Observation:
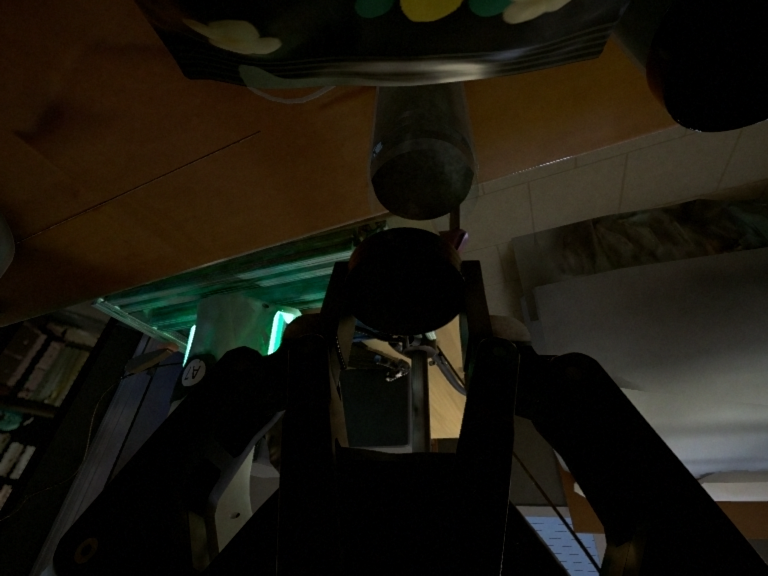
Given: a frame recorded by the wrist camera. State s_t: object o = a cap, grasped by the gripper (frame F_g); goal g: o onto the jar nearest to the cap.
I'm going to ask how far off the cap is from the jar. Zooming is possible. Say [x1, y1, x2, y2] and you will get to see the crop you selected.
[250, 80, 570, 400]
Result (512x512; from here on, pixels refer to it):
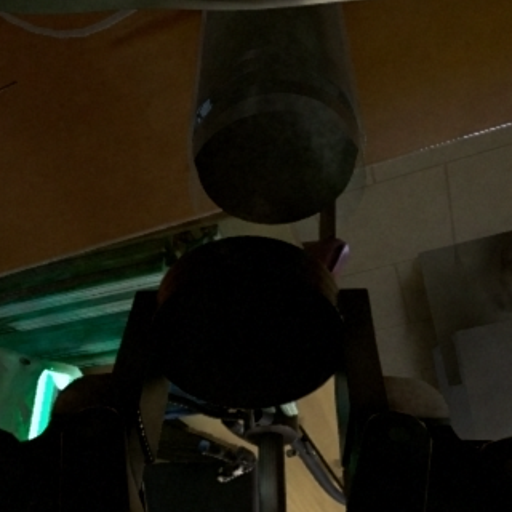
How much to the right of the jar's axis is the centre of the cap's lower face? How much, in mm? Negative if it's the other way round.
-6.7
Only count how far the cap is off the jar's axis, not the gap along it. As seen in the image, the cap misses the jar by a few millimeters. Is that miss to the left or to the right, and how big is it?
To the left, 6.7 mm
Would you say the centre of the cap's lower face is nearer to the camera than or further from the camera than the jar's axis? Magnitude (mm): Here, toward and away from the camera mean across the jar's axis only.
Further, 23.9 mm
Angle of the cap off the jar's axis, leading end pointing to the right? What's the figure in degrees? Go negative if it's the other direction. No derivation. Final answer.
0
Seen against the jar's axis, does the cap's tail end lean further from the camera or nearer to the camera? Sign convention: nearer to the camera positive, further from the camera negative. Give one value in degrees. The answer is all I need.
10
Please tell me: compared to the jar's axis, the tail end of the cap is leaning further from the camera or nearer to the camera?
Nearer
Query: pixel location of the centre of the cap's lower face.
(247, 311)
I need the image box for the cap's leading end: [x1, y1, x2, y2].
[156, 234, 340, 372]
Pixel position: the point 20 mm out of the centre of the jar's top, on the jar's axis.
(277, 226)
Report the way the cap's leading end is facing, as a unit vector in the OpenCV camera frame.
[0.05, -0.70, 0.71]
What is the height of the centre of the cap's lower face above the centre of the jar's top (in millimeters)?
23.9 mm
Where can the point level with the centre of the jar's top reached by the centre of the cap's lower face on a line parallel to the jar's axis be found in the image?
(248, 241)
